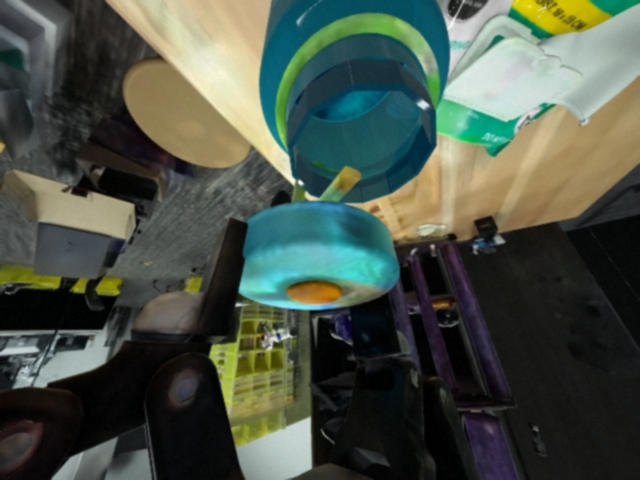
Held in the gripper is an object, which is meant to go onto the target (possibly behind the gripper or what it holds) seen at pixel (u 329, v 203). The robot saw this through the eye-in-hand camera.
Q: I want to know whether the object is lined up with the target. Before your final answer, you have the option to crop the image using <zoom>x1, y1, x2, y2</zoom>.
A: <zoom>180, 140, 430, 390</zoom>
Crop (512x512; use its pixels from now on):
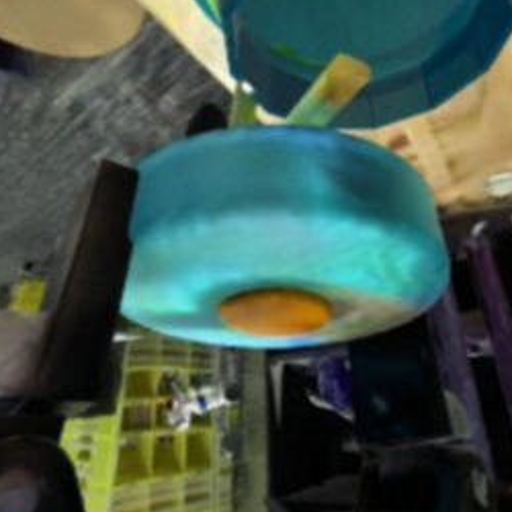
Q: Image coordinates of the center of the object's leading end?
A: [274, 231]
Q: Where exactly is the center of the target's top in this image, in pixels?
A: [305, 130]
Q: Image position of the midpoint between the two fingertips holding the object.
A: [267, 228]
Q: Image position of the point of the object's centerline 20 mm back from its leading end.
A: [276, 318]
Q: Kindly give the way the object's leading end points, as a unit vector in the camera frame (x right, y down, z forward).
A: [-0.03, -0.83, 0.56]
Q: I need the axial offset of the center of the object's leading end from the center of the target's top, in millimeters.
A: 29 mm
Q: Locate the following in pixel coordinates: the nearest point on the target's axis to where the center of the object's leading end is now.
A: [312, 232]
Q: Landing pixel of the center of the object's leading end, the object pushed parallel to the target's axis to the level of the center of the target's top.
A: [271, 127]
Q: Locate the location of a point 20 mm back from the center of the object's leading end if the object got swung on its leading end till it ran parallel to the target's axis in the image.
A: [277, 322]
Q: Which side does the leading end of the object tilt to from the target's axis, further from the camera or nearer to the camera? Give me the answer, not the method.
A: Further
